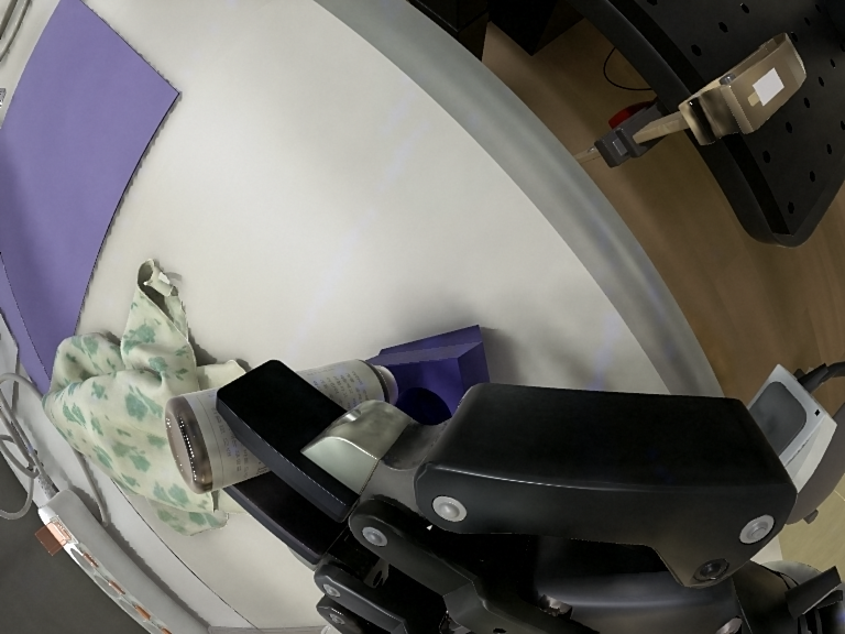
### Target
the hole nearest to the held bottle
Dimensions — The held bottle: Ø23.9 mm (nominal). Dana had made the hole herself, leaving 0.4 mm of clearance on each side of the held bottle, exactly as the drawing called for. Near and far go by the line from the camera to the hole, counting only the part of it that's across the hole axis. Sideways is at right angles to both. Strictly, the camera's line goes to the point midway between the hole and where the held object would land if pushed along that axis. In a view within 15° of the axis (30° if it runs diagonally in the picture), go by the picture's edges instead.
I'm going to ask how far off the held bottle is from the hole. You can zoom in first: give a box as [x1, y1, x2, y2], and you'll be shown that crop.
[140, 194, 580, 634]
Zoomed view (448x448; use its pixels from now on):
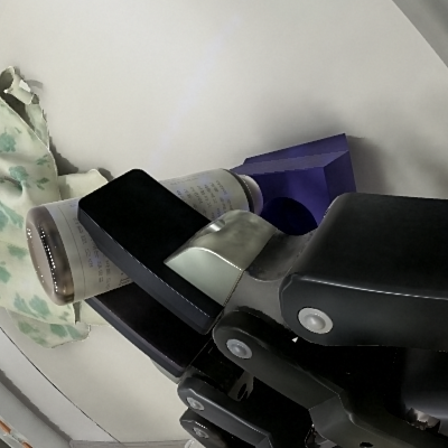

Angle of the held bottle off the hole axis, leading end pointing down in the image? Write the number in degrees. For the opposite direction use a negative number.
+8

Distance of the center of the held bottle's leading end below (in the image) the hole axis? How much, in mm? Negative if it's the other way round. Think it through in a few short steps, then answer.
Leading end at (245, 198), hole at (287, 229)
Gap along the axis ≈ 11.0 mm
Pushed straight in, it lands at (261, 188)
Its miss has a component of 48.0 px up in the image
Scale that way ≈ 2.78 px/mm
Offset = 48.0 / 2.78 = 17.3 mm
Answer: -17.3

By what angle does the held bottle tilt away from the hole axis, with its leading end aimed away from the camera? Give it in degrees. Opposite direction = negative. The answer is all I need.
-6

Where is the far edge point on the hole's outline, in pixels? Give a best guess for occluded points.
(264, 243)

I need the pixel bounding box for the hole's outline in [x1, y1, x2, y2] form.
[257, 197, 319, 260]

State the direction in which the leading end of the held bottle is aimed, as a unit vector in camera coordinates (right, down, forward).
[0.60, -0.08, 0.80]

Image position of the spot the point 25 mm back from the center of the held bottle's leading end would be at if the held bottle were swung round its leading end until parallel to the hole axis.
(196, 223)

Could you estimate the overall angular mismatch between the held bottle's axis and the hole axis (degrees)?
10
